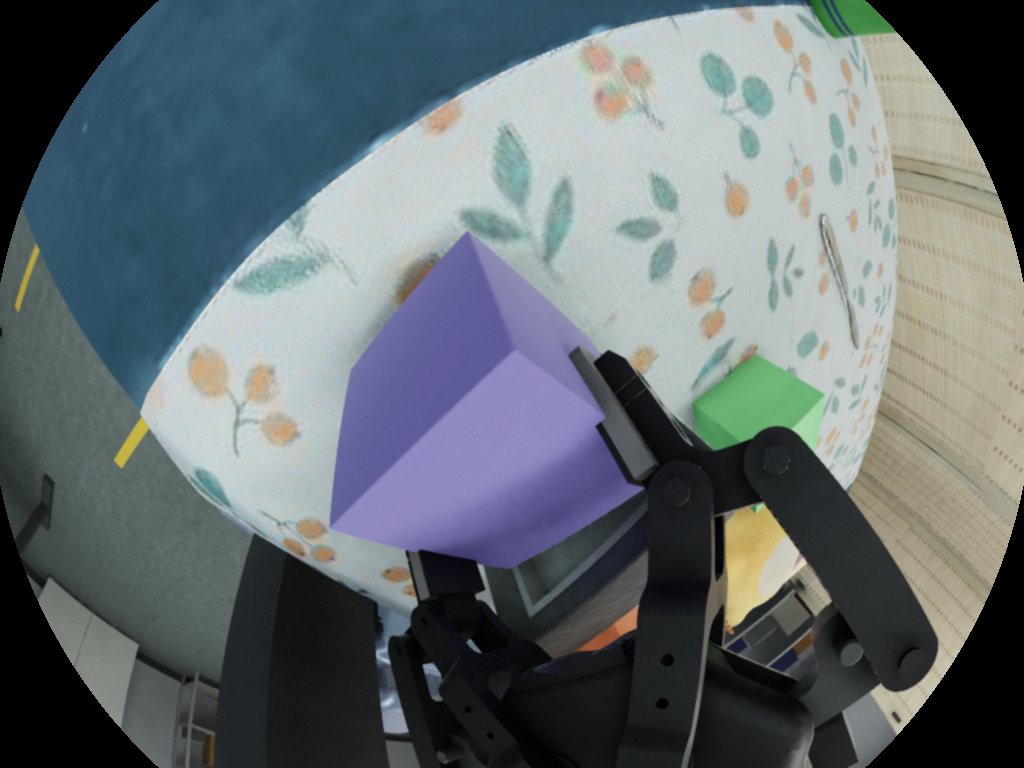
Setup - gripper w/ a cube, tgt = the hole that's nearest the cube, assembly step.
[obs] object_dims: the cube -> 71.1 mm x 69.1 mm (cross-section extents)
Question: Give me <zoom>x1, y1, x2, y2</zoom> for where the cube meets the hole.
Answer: <zoom>240, 180, 770, 710</zoom>
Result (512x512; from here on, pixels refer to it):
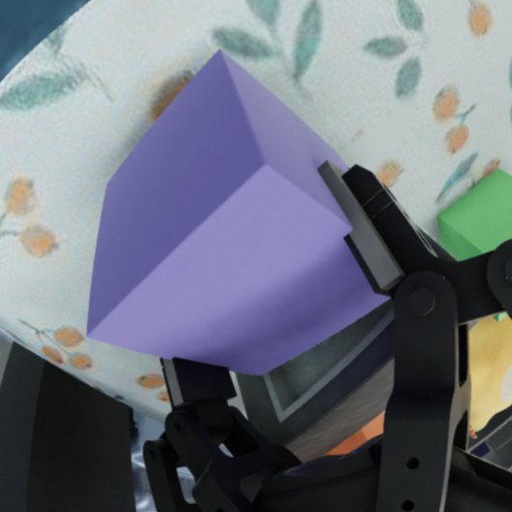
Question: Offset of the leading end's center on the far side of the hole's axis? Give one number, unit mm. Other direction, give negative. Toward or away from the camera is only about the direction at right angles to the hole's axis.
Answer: -1.5
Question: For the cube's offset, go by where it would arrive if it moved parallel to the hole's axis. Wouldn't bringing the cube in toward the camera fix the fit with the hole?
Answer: No
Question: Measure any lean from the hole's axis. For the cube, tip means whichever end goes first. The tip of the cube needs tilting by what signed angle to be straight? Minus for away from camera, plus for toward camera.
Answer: +9°
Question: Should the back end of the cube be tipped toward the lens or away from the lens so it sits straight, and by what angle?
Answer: Away from the lens, 9°
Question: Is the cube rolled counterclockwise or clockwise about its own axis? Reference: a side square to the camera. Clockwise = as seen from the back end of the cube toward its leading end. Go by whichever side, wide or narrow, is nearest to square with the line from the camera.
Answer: Clockwise
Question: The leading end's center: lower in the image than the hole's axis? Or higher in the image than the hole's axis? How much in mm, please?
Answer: 12.3 mm higher
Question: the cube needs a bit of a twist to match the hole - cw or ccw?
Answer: ccw
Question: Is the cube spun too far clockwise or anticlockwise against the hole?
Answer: clockwise
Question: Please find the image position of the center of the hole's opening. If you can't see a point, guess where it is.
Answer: [308, 295]
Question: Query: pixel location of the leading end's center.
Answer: [303, 261]
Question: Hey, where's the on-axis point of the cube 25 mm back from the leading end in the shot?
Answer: [261, 238]
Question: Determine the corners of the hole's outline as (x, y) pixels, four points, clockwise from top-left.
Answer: [326, 191], [413, 284], [282, 411], [242, 299]
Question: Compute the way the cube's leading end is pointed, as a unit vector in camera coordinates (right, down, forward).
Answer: [0.68, 0.44, 0.59]
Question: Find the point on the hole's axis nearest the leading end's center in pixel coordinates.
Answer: [289, 288]
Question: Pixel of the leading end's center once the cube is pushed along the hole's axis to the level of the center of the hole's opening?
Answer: [321, 269]
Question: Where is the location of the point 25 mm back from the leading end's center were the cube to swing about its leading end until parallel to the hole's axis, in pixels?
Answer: [254, 238]
